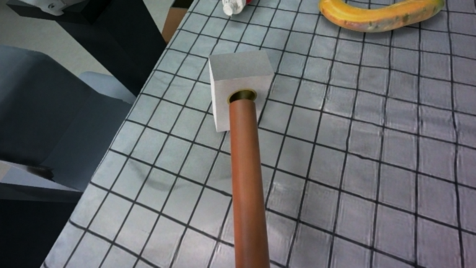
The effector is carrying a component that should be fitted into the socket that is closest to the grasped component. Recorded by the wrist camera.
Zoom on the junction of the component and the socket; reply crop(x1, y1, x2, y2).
crop(180, 70, 320, 210)
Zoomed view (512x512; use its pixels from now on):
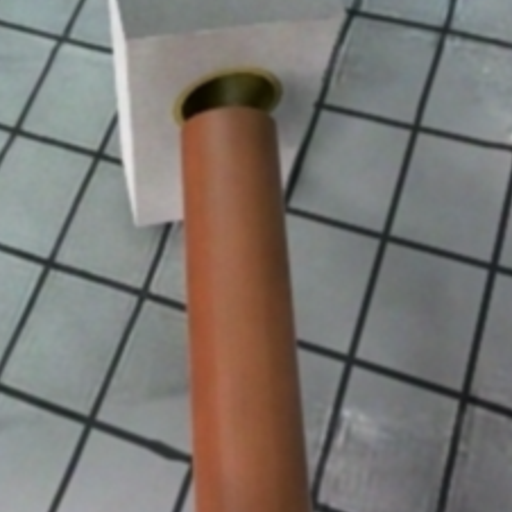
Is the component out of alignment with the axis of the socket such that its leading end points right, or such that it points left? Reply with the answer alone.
right
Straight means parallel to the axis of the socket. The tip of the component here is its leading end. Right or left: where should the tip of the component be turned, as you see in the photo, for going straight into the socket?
left
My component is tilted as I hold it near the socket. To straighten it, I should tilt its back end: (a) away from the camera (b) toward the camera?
b
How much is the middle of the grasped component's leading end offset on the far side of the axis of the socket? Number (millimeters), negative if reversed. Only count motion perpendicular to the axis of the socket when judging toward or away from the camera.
-3.0
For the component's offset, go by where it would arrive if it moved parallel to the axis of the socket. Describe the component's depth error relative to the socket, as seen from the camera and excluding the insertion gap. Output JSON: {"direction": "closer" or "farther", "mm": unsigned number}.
{"direction": "closer", "mm": 3.0}
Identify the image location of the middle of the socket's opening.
(228, 103)
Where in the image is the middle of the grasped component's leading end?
(228, 127)
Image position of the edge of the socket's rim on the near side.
(220, 75)
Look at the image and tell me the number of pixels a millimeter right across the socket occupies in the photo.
3.6
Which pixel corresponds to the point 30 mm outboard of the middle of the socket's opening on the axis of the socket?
(254, 198)
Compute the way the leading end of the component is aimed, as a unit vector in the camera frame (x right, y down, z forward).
[-0.05, -0.95, 0.32]
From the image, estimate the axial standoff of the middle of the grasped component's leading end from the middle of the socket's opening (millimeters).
9.3 mm
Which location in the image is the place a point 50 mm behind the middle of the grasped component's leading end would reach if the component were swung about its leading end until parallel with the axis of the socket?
(276, 302)
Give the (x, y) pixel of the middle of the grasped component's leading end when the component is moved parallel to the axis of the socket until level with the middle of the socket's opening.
(220, 99)
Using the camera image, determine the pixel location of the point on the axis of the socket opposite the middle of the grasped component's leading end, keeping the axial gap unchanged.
(235, 131)
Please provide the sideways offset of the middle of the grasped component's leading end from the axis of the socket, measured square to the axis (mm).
3.4 mm
